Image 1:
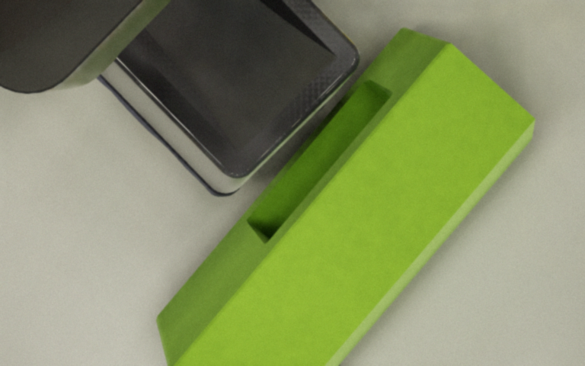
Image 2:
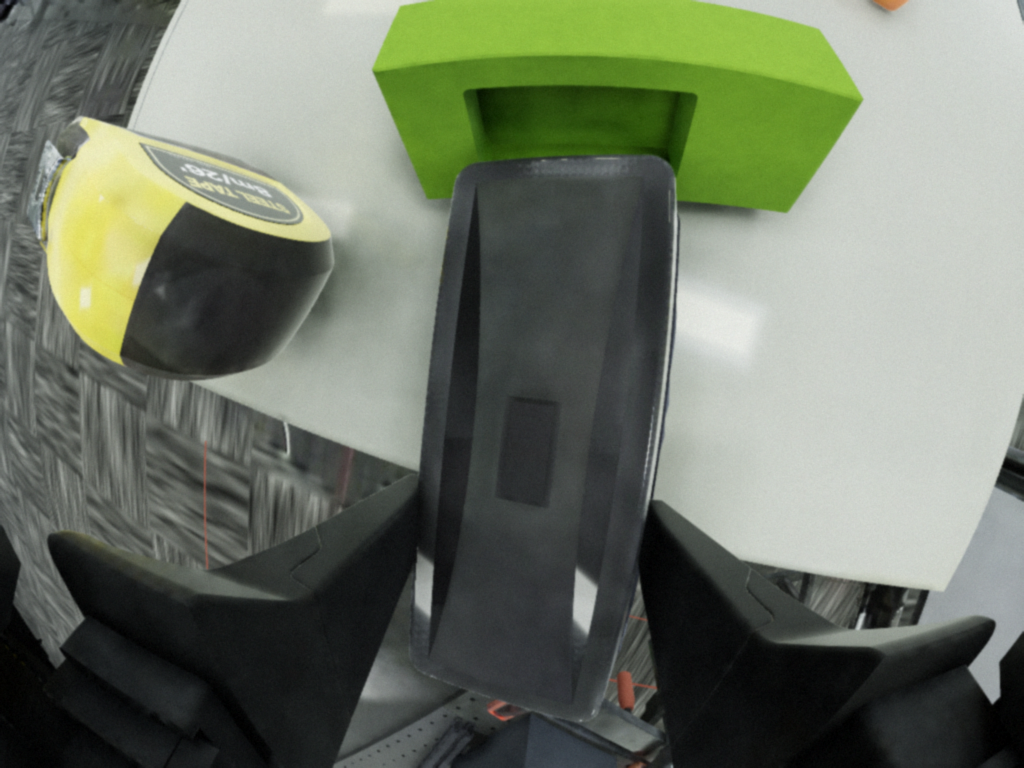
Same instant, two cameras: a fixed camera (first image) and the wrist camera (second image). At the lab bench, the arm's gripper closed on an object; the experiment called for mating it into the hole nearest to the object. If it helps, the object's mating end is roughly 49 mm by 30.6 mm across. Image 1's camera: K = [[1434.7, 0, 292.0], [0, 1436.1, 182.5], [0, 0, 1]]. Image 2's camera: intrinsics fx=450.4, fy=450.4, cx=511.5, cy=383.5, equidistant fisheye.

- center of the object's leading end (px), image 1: (294, 133)
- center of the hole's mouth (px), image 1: (317, 159)
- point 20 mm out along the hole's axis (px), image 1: (258, 110)
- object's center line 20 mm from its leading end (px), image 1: (240, 79)
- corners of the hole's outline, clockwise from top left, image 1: (367, 77), (394, 92), (263, 247), (246, 220)
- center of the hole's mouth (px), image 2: (581, 137)
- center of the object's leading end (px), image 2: (576, 182)
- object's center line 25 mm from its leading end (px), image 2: (567, 282)
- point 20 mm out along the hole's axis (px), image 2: (584, 203)
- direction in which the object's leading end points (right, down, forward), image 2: [0.11, -0.99, -0.02]
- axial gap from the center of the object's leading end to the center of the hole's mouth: 0.0069 m
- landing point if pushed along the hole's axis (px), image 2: (576, 162)
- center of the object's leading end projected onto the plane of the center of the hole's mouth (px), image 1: (313, 150)
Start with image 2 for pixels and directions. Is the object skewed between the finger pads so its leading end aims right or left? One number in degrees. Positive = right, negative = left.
0
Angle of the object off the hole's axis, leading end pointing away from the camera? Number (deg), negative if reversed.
-14
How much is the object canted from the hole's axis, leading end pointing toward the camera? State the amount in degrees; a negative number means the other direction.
+14
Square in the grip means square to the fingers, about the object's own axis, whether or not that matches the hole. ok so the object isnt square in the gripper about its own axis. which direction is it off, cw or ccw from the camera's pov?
ccw
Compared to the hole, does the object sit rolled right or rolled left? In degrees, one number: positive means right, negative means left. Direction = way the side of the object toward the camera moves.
-14
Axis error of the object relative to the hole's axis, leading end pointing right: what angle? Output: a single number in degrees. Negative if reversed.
+6
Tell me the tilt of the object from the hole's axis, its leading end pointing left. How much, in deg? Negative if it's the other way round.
-6
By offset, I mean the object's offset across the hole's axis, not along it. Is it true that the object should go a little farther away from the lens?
No
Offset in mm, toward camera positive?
-8.9 mm
